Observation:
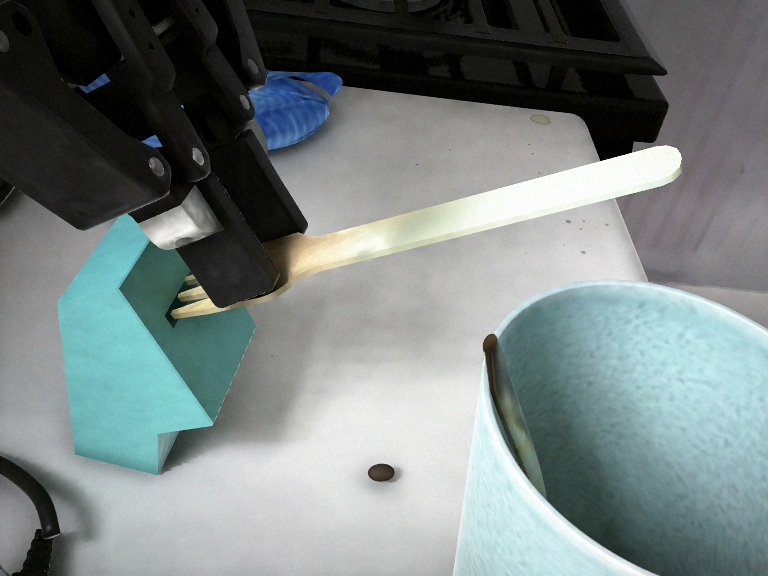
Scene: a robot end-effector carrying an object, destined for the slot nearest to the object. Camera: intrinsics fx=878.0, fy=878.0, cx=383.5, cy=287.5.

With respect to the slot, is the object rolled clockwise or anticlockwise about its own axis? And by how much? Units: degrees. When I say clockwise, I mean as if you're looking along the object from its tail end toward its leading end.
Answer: Anticlockwise, 7°

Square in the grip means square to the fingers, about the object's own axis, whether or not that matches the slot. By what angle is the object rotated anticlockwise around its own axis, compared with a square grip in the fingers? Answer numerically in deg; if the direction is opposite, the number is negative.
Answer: 12

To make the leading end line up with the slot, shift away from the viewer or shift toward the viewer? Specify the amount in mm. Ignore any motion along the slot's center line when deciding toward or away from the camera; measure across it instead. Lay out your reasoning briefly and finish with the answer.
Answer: Leading end at [183, 289], slot at [186, 290]
Gap along the axis ≈ 0.3 mm
Pushed straight in, it lands at [182, 289]
Its miss has a component of 3.8 px toward the viewer
Scale that way ≈ 1.76 px/mm
Offset = 3.8 / 1.76 = 2.2 mm
Final answer: Away, 2.2 mm

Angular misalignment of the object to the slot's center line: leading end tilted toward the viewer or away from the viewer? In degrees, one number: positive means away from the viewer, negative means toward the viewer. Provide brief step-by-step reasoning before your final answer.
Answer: Leading end at [183, 289]
50 mm back along its center line: [316, 254]
If it were straight, that would be at [318, 259]
The difference has a component of 1.2 px toward the viewer
At about 1.42 px/mm, that's 1.2 / 1.42 = 0.8 mm
Its tail end leans asin(0.8 / 50) = 1° that way, so its leading end points away from the viewer
Final answer: 1

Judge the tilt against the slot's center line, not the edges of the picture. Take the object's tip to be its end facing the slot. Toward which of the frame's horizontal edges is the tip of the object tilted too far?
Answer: Toward the bottom edge

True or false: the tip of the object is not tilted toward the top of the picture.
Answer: True
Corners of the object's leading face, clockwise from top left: [192, 260], [195, 265], [173, 319], [169, 315]
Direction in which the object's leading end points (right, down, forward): [-0.90, 0.21, 0.39]
